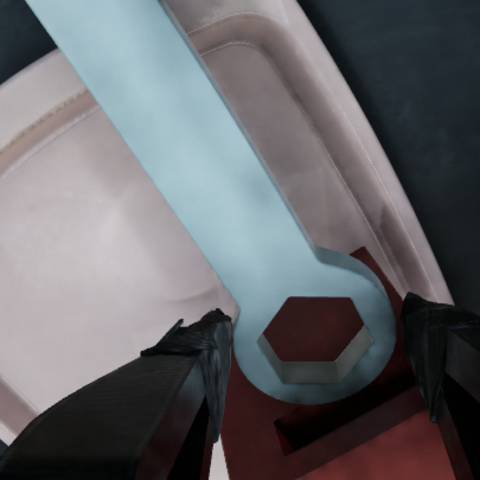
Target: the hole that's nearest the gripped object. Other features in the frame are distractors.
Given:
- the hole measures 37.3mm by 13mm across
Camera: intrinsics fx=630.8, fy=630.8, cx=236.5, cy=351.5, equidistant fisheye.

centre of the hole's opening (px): [344, 402]
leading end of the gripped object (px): [347, 385]
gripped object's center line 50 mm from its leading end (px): [246, 222]
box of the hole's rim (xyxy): [273, 349, 420, 457]
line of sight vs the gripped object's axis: 53 degrees
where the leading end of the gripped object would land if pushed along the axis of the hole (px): [348, 386]

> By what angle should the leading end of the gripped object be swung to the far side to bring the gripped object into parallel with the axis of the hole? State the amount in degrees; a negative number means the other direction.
+6

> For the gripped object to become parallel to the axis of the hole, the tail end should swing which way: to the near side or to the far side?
near side

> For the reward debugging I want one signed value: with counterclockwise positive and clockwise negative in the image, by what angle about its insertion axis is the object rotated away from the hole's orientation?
-6°

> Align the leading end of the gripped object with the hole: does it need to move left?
yes

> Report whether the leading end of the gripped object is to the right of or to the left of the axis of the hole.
right

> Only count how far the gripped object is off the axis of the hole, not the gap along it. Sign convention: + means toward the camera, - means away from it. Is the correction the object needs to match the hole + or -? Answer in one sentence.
The correction is +.

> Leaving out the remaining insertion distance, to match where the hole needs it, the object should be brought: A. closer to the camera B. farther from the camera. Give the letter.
A
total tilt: 6 degrees
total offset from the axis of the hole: 5.0 mm
